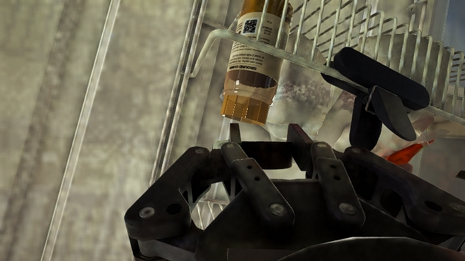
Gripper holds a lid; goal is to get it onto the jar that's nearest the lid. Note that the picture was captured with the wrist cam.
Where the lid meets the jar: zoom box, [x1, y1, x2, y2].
[170, 40, 360, 230]
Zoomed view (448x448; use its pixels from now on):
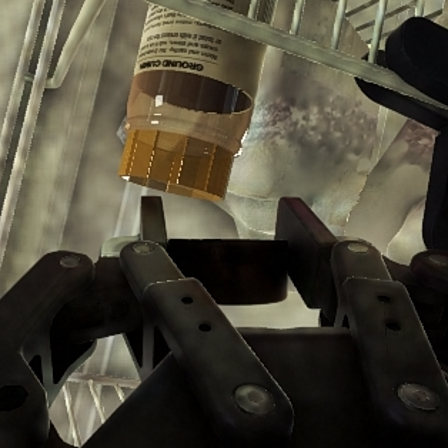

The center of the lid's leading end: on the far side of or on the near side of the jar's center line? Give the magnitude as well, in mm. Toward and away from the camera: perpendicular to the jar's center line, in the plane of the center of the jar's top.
Can't tell exactly from this view: probably between 13 mm to the near side and 5 mm to the far side. I'd look again from closer, or from another side.

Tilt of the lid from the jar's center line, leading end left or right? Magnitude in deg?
Left, 12°

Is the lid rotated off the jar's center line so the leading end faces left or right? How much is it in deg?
Left, 12°
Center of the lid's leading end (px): [220, 239]
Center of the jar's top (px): [171, 188]
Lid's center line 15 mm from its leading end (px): [220, 283]
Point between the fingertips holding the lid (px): [217, 220]
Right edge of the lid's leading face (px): [287, 240]
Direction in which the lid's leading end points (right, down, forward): [0.01, -1.00, 0.05]
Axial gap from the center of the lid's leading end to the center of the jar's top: 14 mm
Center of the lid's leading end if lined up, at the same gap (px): [162, 226]
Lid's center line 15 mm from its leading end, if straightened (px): [211, 282]
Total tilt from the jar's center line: 12°
